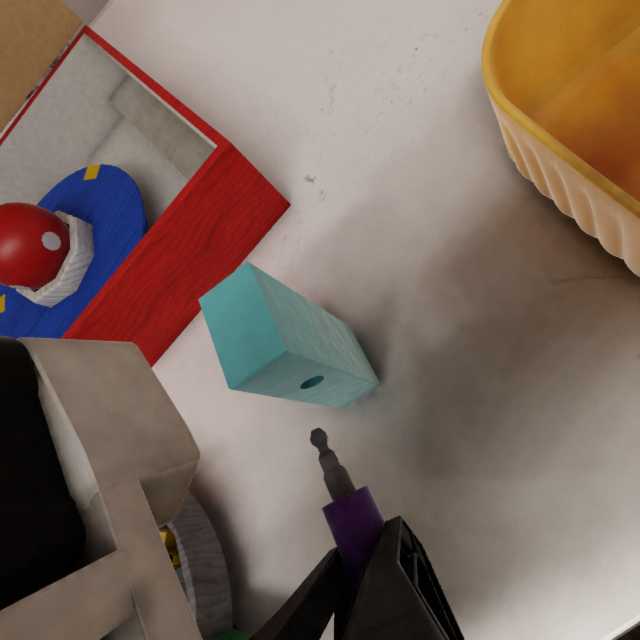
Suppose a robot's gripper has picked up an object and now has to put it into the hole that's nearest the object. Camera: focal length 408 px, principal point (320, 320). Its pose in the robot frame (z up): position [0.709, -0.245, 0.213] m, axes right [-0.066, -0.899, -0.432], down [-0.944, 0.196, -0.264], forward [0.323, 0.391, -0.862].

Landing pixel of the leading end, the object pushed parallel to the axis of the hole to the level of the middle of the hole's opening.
(295, 382)
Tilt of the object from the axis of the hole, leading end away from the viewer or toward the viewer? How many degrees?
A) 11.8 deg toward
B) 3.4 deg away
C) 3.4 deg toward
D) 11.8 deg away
C
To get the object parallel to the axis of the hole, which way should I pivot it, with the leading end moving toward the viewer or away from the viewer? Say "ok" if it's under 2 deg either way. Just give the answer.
Away
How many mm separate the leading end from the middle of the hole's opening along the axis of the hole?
20 mm
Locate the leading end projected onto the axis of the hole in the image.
(332, 427)
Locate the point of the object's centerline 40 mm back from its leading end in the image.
(364, 540)
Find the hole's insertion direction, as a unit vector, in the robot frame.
[0.93, 0.38, 0.00]
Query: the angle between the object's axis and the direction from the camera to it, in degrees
80.3 deg
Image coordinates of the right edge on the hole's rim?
(323, 377)
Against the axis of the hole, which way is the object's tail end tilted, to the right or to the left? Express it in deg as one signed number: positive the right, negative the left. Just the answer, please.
0.5
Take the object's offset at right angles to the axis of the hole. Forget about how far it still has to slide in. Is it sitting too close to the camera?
Yes
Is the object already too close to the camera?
Yes
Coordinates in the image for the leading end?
(315, 429)
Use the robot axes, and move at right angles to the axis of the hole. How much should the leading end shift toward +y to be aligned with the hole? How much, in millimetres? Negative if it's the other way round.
-2
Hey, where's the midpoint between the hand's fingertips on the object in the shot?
(374, 548)
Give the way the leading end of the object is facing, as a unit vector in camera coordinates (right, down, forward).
[-0.41, -0.82, 0.39]
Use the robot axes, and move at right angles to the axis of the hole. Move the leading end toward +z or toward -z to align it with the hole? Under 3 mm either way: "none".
-z
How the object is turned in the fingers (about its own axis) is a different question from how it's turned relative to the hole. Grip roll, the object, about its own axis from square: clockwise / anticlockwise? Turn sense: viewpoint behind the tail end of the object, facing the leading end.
Clockwise
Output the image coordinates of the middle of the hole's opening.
(312, 382)
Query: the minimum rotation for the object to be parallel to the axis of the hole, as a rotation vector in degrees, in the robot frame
[-1, 3, 1]
